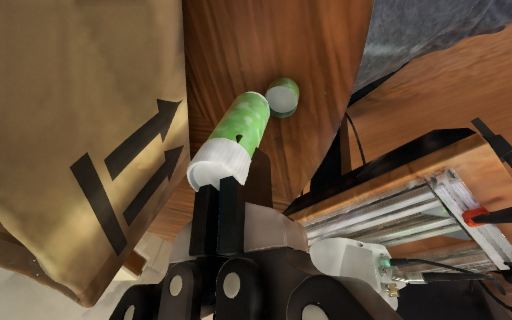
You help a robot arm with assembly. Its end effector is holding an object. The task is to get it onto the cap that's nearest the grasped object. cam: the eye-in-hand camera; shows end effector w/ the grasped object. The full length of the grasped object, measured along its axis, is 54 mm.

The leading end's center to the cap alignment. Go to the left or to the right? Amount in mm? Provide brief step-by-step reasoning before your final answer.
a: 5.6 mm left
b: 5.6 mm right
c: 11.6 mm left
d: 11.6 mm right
Leading end at (253,106), cap at (281,98)
Gap along the axis ≈ 18.3 mm
Pushed straight on, it lands at (261,91)
Its miss has a component of 21.2 px to the left
Scale that way ≈ 1.82 px/mm
Offset = 21.2 / 1.82 = 11.6 mm
Final answer: d
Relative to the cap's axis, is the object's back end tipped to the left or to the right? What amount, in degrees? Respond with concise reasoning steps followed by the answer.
Leading end at (253,106)
50 mm back along its center line: (218,175)
If it were straight, that would be at (217,174)
The difference has a component of 1.6 px to the right
At about 3.09 px/mm, that's 1.6 / 3.09 = 0.5 mm
Its back end leans asin(0.5 / 50) = 1° that way, so its leading end points to the left
Final answer: Right, 1°
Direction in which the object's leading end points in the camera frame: [0.22, -0.62, 0.75]
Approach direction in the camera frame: [0.23, -0.62, 0.75]
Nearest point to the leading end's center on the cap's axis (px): (275,114)
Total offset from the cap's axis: 11.7 mm
